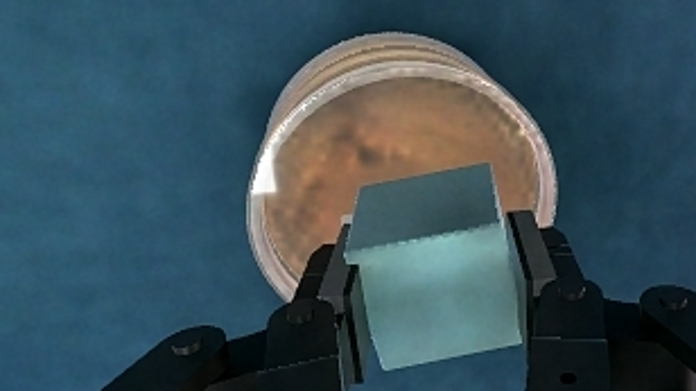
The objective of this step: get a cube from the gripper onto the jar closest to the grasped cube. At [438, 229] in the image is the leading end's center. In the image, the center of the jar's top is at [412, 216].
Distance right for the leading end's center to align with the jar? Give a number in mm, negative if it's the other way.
-5.7
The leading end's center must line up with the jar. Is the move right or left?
Left
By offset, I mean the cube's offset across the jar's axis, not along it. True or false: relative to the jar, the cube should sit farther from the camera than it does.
False
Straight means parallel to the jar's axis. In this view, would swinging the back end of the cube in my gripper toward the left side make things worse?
Yes
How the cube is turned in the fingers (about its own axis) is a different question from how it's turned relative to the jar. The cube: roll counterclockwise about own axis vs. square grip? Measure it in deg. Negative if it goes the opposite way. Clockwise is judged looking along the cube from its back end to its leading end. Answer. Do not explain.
8
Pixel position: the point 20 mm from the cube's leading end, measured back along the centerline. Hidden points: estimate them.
[439, 273]
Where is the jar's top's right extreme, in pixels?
[556, 169]
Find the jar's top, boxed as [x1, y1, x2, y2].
[248, 64, 558, 342]
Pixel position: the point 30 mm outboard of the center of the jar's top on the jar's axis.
[429, 273]
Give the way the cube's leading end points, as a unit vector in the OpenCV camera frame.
[-0.10, -0.45, 0.89]
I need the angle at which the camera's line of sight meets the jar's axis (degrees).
29
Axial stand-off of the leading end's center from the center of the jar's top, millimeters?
7.9 mm
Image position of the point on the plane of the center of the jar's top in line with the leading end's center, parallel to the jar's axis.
[433, 216]
